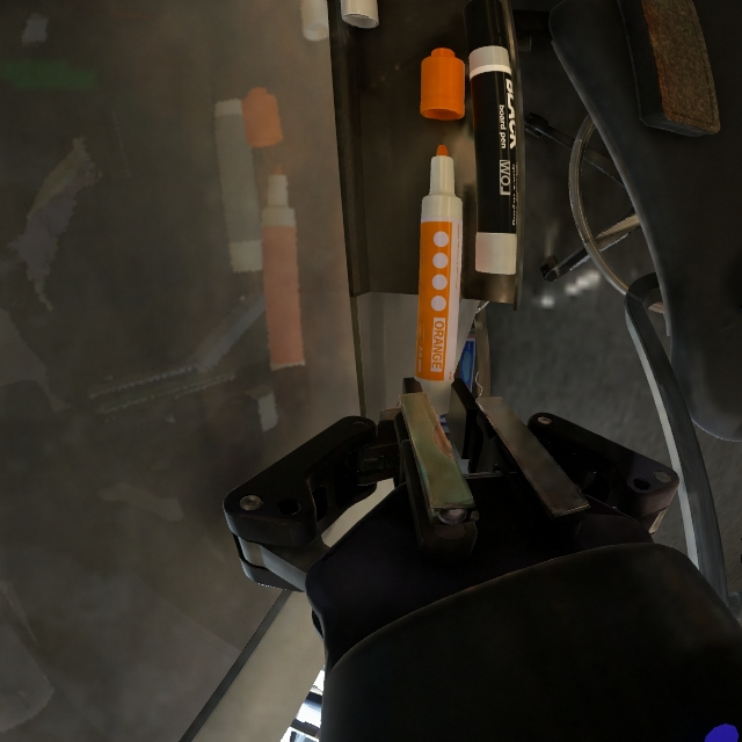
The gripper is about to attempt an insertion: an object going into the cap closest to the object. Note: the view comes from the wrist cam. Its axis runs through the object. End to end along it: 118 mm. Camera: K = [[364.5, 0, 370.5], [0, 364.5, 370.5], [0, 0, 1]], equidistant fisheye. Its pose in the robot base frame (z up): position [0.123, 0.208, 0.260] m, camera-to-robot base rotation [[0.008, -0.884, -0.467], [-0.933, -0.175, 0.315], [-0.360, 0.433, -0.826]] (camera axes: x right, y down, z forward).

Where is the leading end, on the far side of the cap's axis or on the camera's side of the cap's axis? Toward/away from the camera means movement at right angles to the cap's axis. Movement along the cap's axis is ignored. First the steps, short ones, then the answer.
Leading end at (442, 145), cap at (442, 114)
Gap along the axis ≈ 12.4 mm
Pushed straight in, it lands at (443, 119)
Its miss has a component of 4.3 px away from the camera
Scale that way ≈ 0.61 px/mm
Offset = 4.3 / 0.61 = 7.0 mm
=> far side
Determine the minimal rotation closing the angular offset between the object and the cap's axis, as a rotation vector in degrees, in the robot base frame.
[0, -10, -4]
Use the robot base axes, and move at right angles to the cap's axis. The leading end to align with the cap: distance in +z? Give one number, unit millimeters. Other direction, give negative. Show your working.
Move right ≈ -0.5 mm, along [-0.01, -0.98, -0.19]
Move away from the camera ≈ -7.0 mm, along [-0.06, 0.19, -0.98]
z: -0.5 × -0.19 + -7.0 × -0.98 = 7.0 mm
=> 7.0
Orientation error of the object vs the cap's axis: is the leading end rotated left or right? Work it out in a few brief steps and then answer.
Leading end at (442, 145)
50 mm back along its center line: (440, 257)
If it were straight, that would be at (436, 257)
The difference has a component of 4.1 px right
At about 2.34 px/mm, that's 4.1 / 2.34 = 1.8 mm
Its back end leans asin(1.8 / 50) = 2° that way, so its leading end points left
=> left
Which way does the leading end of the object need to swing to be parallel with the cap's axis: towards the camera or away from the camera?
towards
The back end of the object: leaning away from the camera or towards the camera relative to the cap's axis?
towards
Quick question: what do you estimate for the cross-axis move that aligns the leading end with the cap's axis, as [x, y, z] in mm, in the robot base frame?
[0.4, -0.9, 7.0]
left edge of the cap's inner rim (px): (424, 113)
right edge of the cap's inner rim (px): (459, 115)
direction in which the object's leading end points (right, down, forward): [0.03, -0.97, -0.24]
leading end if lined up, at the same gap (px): (441, 142)
